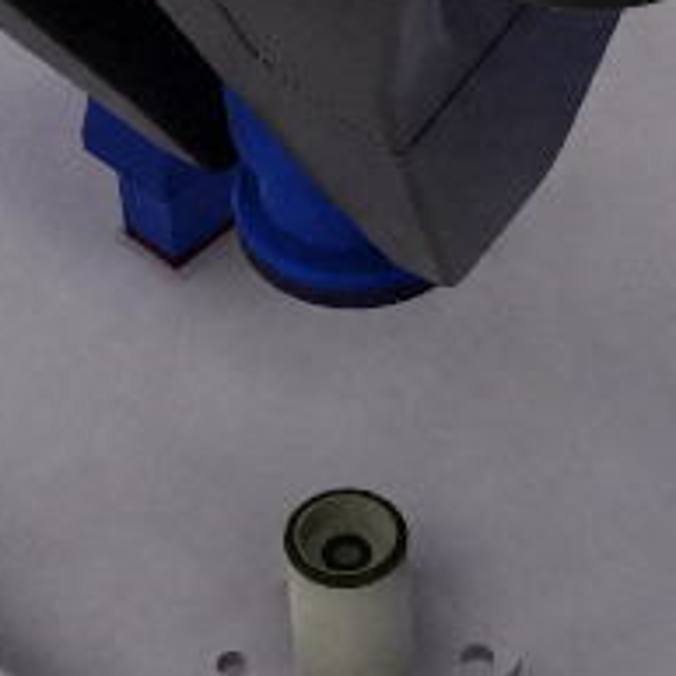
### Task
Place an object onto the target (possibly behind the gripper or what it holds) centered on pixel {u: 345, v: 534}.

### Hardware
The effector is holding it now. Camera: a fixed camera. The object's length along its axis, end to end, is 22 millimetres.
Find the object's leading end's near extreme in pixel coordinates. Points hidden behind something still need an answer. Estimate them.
[367, 318]

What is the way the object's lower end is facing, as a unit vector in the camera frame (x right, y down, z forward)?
[0.16, 0.56, 0.81]

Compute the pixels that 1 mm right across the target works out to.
14.8

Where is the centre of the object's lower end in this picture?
[360, 223]

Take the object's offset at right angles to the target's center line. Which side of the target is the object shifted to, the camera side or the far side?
The camera side, 0.6 mm.

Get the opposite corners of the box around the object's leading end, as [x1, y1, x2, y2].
[238, 134, 484, 316]

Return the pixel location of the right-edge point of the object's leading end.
[485, 211]

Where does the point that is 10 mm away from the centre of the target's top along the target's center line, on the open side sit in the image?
[338, 439]

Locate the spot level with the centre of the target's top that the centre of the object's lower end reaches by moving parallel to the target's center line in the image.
[379, 538]

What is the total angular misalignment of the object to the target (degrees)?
3
